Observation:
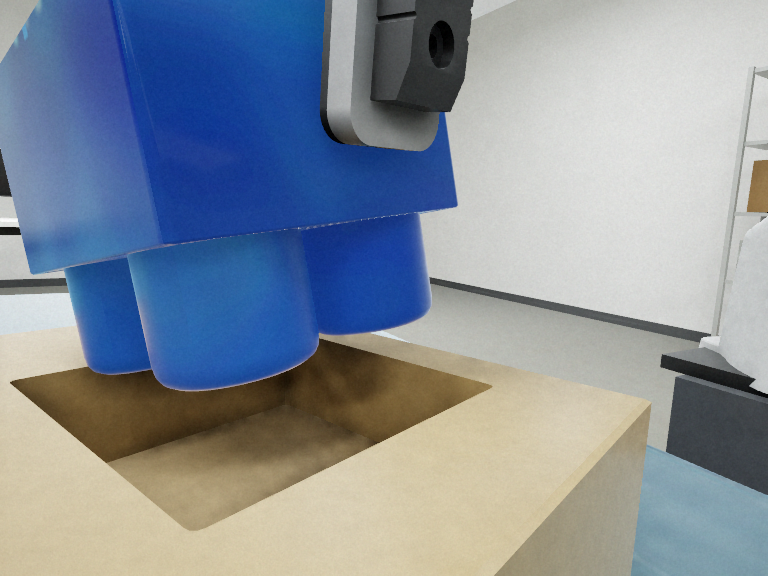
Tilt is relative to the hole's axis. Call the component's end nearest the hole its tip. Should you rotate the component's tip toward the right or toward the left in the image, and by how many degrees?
Toward the left, 10.8°

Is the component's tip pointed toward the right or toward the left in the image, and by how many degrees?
Toward the right, 10.8°

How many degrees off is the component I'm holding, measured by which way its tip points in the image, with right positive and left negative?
10.8°

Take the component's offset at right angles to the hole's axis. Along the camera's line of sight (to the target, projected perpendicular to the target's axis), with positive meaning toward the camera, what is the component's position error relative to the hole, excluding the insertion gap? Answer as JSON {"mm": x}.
{"mm": -8.2}

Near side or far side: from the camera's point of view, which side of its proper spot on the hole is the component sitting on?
Far side

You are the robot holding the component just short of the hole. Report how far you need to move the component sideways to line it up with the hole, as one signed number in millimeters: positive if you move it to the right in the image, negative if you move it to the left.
-1.0 mm

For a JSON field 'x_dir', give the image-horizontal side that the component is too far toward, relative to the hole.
right

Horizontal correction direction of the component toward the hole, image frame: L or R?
L

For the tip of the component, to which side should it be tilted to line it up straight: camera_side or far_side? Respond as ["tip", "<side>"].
["tip", "far_side"]

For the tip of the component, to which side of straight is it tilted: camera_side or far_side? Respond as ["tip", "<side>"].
["tip", "camera_side"]
